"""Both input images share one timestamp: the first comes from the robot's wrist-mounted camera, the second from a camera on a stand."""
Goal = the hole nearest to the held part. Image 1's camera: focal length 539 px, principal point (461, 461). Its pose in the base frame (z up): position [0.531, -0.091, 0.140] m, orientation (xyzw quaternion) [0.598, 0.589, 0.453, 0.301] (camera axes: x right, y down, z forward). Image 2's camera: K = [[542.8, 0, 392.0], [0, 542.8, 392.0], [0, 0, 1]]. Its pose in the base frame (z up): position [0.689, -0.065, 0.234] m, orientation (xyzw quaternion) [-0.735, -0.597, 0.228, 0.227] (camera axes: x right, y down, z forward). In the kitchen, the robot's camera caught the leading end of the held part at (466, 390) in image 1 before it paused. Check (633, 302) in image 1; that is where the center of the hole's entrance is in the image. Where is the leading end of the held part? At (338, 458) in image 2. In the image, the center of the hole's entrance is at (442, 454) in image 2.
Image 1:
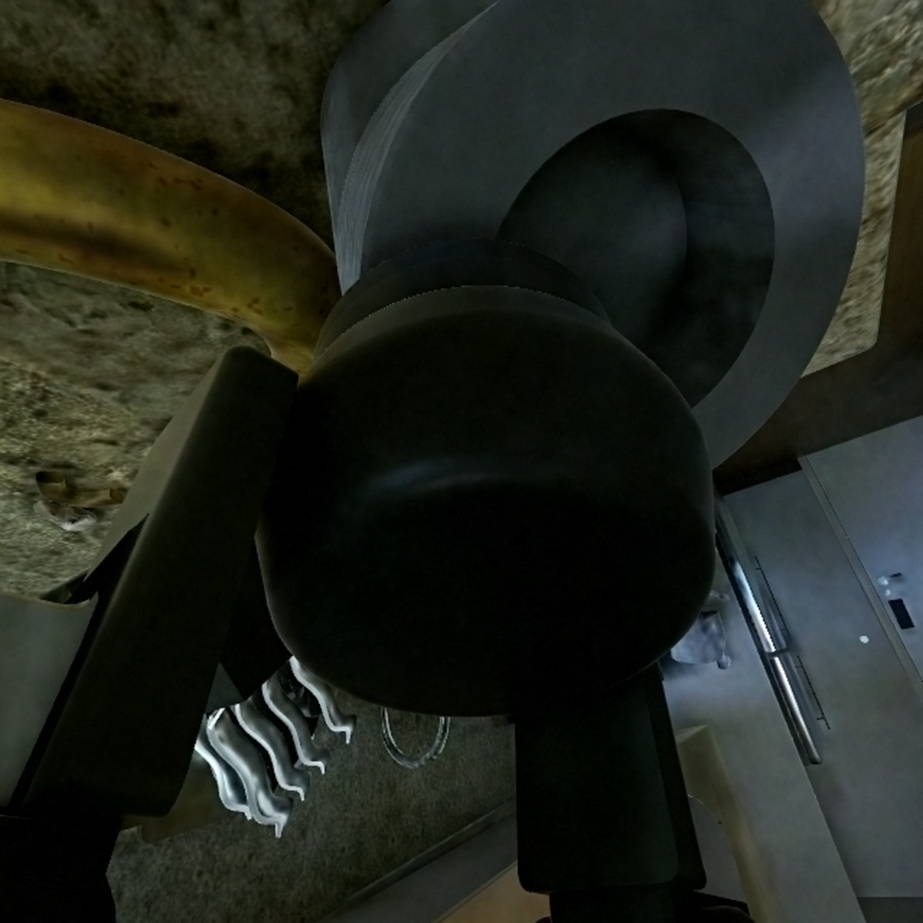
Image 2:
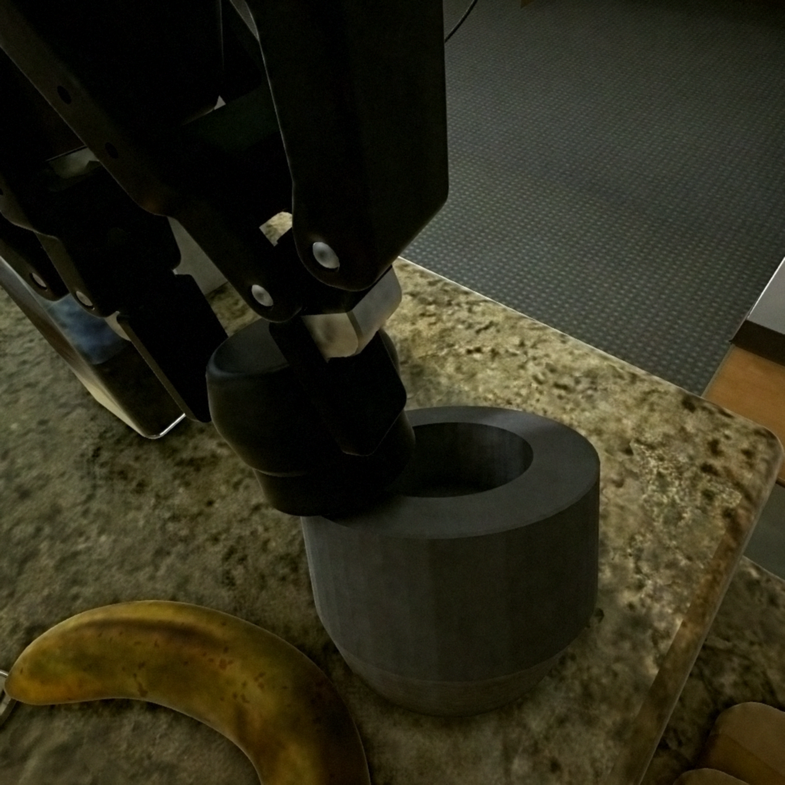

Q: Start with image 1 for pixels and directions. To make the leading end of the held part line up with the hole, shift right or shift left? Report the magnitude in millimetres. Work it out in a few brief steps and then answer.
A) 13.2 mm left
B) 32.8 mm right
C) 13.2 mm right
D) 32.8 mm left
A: Leading end at (466, 390), hole at (633, 302)
Gap along the axis ≈ 7.6 mm
Pushed straight in, it lands at (454, 374)
Its miss has a component of 175.6 px left
Scale that way ≈ 5.36 px/mm
Offset = 175.6 / 5.36 = 32.8 mm
Final answer: B

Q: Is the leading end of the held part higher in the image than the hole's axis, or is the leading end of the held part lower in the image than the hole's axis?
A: Lower

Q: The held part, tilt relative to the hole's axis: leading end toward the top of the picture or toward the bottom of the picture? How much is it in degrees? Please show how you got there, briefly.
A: Leading end at (466, 390)
30 mm back along its center line: (484, 535)
If it were straight, that would be at (541, 488)
The difference has a component of 44.4 px toward the bottom of the picture
At about 7.18 px/mm, that's 44.4 / 7.18 = 6.2 mm
Its rear end leans asin(6.2 / 30) = 12° that way, so its leading end points toward the top of the picture
Final answer: Up, 12°
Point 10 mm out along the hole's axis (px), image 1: (667, 316)
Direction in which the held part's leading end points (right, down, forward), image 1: [-0.06, -0.66, 0.75]
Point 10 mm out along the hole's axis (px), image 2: (440, 425)
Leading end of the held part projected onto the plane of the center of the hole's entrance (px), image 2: (341, 481)

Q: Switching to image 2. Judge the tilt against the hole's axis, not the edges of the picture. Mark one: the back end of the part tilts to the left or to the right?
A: left

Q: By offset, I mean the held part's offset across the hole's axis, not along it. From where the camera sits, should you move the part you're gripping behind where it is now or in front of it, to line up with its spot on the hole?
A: Behind
